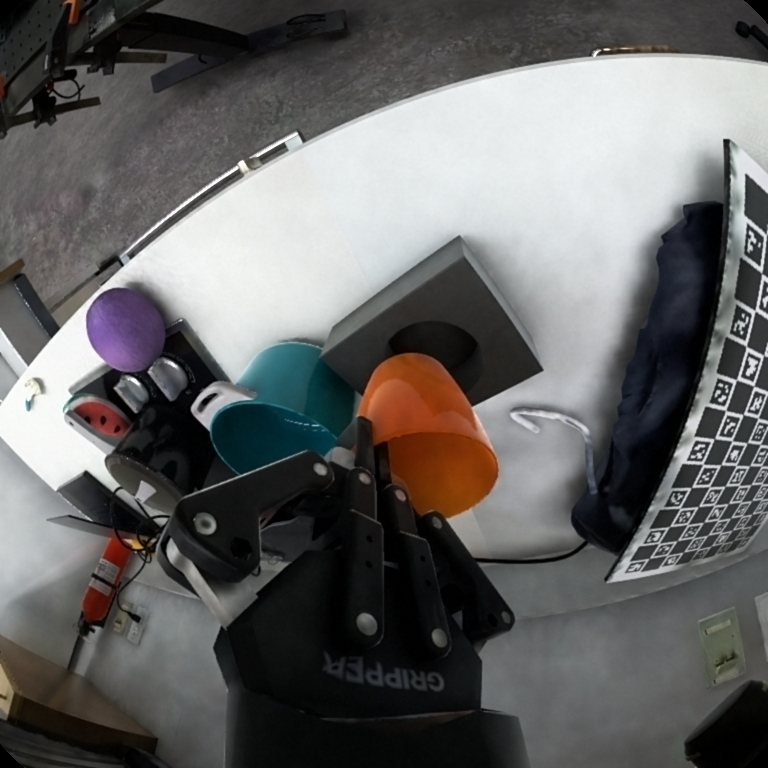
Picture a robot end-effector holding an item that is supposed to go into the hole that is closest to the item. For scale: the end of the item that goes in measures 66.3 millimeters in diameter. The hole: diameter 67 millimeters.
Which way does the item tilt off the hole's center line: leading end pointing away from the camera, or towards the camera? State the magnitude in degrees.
away, 2°
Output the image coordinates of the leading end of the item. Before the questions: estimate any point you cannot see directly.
(409, 385)
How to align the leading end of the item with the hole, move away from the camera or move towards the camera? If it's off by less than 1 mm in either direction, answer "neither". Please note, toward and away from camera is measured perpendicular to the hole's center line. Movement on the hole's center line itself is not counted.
towards
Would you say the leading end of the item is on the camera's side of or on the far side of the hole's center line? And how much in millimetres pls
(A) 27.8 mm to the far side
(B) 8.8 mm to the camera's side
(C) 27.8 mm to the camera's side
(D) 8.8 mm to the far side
D
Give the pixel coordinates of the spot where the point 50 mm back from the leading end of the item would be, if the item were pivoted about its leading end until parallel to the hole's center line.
(402, 445)
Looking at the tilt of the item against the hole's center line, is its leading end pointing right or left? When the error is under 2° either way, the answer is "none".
left
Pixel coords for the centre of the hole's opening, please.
(432, 365)
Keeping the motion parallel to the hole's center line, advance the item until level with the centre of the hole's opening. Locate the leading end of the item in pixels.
(410, 373)
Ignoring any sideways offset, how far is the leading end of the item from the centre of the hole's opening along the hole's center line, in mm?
11.7 mm
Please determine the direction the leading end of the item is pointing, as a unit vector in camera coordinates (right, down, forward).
[-0.03, -0.62, 0.78]
